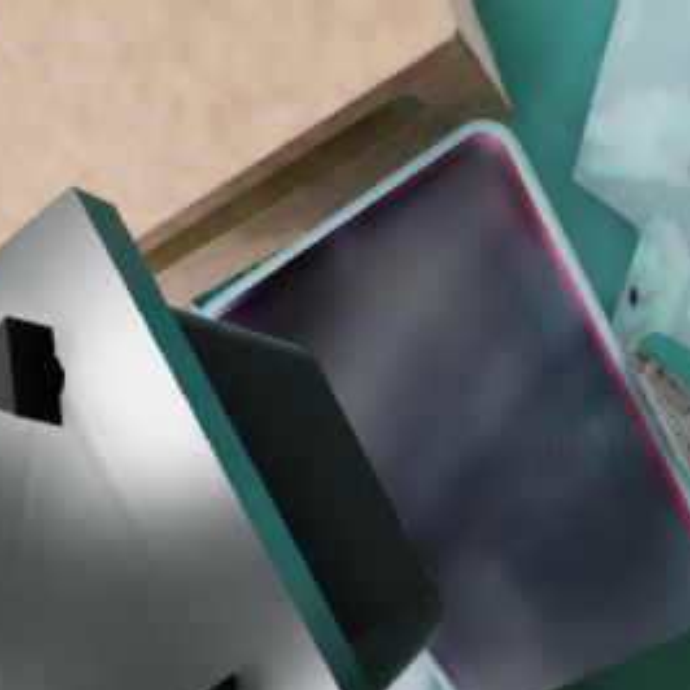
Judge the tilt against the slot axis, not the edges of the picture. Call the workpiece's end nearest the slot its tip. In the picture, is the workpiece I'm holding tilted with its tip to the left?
Yes

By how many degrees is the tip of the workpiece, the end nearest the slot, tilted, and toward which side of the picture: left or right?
5° to the left

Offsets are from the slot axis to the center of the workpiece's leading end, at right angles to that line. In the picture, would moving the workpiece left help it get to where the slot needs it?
Yes

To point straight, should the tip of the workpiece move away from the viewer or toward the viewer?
toward
